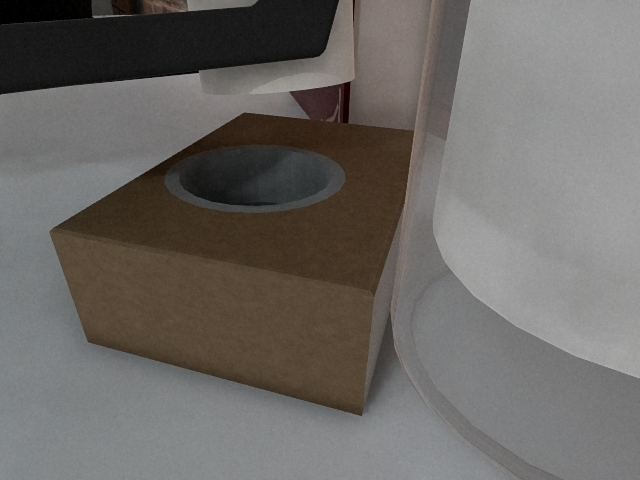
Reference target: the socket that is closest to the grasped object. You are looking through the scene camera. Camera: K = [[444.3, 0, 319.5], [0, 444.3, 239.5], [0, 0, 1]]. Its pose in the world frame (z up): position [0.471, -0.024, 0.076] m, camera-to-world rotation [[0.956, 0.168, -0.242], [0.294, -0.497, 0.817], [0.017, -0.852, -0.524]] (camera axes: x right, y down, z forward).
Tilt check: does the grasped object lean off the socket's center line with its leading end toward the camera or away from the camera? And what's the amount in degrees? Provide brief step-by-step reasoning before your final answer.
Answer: If it were straight, the grasped object would be seen about 78° from end-on
It's seen about 84° from end-on
Its tail end leans 84 - 78 = 6° away from the camera, so its leading end points toward the camera
Answer: toward, 6 degrees
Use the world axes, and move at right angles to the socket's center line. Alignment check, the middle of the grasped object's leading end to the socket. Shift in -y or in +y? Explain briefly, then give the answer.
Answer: Move right ≈ -6.5 mm, along [0.92, 0.40, 0.00]
Move away from the camera ≈ -7.9 mm, along [-0.40, 0.92, 0.00]
y: -6.5 × 0.4 + -7.9 × 0.92 = -9.9 mm
Answer: -y
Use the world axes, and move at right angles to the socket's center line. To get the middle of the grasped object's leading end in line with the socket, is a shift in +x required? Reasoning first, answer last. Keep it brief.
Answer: Move right ≈ -6.5 mm, along [0.92, 0.40, 0.00]
Move away from the camera ≈ -7.9 mm, along [-0.40, 0.92, 0.00]
x: -6.5 × 0.92 + -7.9 × -0.4 = -2.8 mm
Answer: no
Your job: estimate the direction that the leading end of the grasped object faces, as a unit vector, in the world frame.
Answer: [0.12, -0.08, -0.99]
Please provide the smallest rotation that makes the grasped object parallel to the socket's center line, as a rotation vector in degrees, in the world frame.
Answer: [4, 7, 0]
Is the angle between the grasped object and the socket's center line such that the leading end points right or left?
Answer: right
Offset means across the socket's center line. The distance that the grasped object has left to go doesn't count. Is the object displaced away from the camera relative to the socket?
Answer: Yes
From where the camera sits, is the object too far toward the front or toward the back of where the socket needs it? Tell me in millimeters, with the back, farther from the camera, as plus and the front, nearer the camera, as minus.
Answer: +7.9 mm
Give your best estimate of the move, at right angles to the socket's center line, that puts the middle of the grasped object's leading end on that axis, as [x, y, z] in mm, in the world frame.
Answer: [-2.8, -9.9, 0.0]
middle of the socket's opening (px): (256, 173)
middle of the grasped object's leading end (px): (278, 83)
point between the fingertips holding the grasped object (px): (317, 30)
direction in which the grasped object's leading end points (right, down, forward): [0.08, 0.90, 0.43]
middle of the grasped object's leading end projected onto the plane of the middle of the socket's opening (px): (280, 161)
